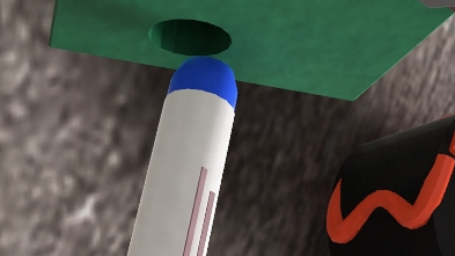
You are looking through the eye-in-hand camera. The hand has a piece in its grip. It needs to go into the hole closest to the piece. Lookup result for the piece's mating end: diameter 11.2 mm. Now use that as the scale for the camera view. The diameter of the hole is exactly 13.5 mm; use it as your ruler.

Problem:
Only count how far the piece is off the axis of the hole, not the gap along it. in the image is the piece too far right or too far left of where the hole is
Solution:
too far right
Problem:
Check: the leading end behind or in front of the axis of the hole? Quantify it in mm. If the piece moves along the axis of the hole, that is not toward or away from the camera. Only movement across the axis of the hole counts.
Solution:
behind, 2.0 mm
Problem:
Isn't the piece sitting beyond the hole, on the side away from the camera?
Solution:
Yes
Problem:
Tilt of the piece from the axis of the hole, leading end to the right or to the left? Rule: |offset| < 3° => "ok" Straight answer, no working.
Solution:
right
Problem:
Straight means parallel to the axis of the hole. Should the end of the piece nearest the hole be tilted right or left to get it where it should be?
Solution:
left
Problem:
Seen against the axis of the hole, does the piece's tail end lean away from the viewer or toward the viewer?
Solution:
toward
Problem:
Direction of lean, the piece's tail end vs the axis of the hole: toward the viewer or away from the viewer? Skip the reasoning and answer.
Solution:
toward
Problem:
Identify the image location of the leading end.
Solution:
(209, 62)
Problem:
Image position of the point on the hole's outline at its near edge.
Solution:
(191, 19)
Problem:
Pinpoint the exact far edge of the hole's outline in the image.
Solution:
(188, 55)
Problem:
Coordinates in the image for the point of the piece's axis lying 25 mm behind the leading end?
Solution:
(178, 200)
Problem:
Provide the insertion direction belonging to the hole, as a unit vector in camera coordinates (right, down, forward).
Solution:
[0.09, -0.96, 0.28]
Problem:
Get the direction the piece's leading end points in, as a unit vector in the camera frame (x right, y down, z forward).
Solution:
[0.19, -0.90, 0.40]
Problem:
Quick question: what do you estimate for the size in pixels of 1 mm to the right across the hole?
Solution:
6.2
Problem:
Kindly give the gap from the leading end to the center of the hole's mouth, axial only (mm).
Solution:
2.9 mm
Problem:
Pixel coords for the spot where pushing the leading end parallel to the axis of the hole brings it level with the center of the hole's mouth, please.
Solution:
(211, 45)
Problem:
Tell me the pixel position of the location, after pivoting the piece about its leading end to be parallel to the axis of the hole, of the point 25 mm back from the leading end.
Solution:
(195, 209)
